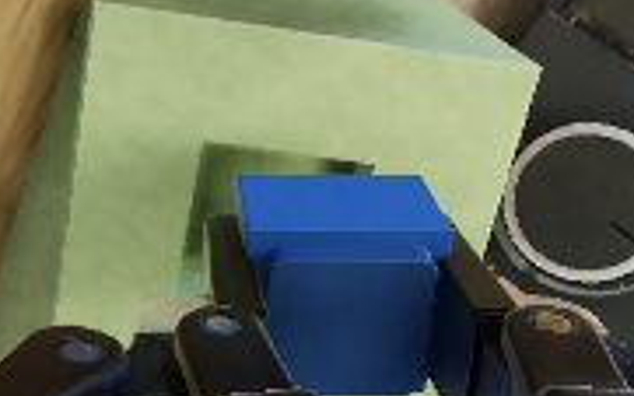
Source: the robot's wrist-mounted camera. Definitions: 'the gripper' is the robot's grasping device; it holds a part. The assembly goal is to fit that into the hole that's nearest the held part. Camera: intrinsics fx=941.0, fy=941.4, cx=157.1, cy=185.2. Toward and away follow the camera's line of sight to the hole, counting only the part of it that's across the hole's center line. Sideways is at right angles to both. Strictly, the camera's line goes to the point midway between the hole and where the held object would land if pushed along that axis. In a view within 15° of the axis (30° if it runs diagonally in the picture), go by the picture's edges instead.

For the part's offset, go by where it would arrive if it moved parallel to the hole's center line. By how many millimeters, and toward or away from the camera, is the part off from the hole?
5.3 mm toward the camera.
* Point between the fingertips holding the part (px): (321, 264)
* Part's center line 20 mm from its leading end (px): (342, 318)
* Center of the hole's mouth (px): (272, 232)
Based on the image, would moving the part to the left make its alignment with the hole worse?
No
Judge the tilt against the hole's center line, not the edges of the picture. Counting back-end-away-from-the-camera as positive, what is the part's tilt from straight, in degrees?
5 degrees
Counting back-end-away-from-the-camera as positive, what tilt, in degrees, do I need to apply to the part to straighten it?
-5 degrees
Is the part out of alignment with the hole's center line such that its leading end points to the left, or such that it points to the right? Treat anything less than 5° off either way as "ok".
ok
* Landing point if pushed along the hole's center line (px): (299, 198)
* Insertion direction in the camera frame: [-0.01, -0.38, 0.93]
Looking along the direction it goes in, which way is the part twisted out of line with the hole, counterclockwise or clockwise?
It's twisted 8° counterclockwise out of line.
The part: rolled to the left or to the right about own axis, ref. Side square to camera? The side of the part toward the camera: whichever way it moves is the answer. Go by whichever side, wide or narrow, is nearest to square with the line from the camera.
Right
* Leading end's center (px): (321, 253)
